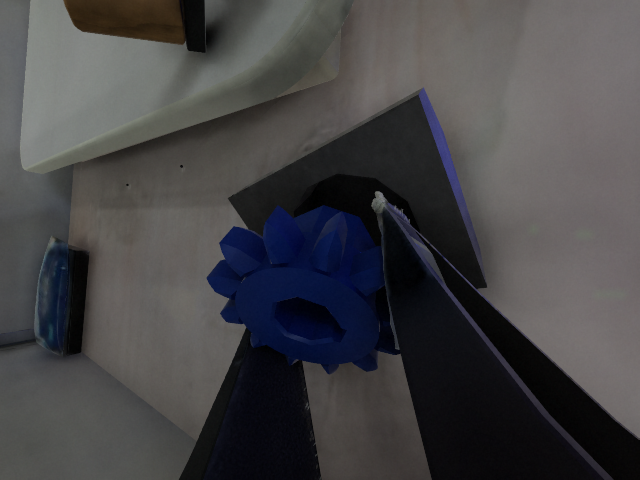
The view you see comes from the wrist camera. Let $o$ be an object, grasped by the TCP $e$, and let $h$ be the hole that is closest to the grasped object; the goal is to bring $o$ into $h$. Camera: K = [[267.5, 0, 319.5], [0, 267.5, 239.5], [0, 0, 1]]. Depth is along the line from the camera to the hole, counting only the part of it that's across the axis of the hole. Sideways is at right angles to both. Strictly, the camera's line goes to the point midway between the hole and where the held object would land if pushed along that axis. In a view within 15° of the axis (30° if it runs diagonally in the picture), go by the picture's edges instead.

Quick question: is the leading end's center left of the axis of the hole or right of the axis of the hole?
left

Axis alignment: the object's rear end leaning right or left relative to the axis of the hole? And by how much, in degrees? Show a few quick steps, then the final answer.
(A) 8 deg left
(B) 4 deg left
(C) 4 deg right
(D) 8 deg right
Leading end at (330, 244)
30 mm back along its center line: (304, 322)
If it were straight, that would be at (286, 314)
The difference has a component of 19.1 px right
At about 4.39 px/mm, that's 19.1 / 4.39 = 4.4 mm
Its rear end leans asin(4.4 / 30) = 8° that way, so its leading end points left
So: D

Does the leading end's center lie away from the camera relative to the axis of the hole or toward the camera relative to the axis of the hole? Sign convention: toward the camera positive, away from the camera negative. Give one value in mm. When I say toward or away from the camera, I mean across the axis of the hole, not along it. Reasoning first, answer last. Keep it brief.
Leading end at (330, 244), hole at (351, 236)
Gap along the axis ≈ 12.6 mm
Pushed straight in, it lands at (342, 225)
Its miss has a component of 5.6 px toward the camera
Scale that way ≈ 2.33 px/mm
Offset = 5.6 / 2.33 = 2.4 mm
So: 2.4
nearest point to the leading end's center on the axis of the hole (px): (341, 257)
